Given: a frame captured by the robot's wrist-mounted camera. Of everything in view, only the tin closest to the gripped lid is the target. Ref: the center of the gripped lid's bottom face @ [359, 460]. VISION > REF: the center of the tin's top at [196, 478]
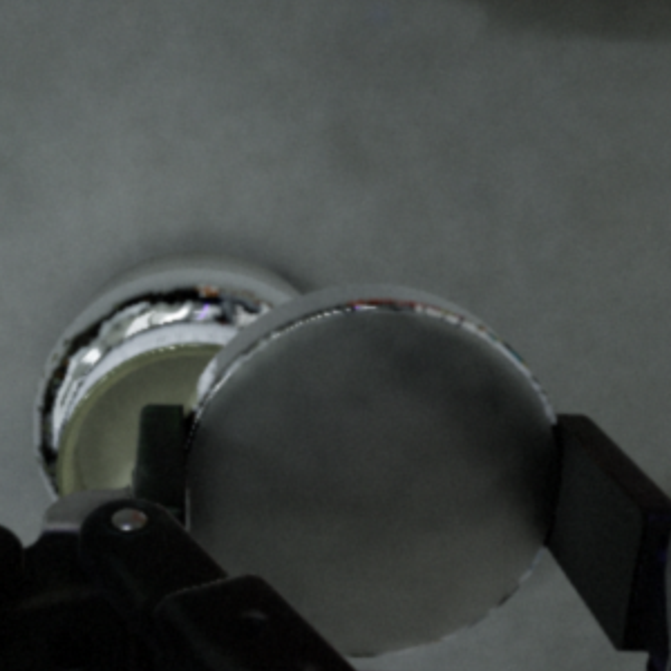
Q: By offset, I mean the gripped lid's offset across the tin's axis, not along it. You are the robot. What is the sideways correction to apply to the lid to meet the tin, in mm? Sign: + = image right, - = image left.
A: -31.8 mm
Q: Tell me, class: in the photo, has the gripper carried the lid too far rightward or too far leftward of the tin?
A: It has carried it too far rightward.
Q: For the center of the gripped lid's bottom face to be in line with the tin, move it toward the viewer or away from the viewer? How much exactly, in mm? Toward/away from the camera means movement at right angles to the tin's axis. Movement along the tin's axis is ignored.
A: 14.7 mm away
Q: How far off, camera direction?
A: 14.7 mm too close to the camera.
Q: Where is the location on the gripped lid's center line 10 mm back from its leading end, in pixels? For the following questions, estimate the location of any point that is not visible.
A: [369, 485]
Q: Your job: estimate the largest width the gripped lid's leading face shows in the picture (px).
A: 367
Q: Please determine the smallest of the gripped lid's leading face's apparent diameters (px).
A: 333
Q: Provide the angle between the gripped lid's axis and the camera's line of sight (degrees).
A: 26
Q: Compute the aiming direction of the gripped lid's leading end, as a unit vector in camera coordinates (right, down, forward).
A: [-0.02, -0.28, 0.96]
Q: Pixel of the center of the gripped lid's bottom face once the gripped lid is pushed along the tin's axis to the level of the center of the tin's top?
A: [331, 390]
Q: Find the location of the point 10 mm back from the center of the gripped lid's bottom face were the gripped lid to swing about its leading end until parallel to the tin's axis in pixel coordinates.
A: [369, 484]
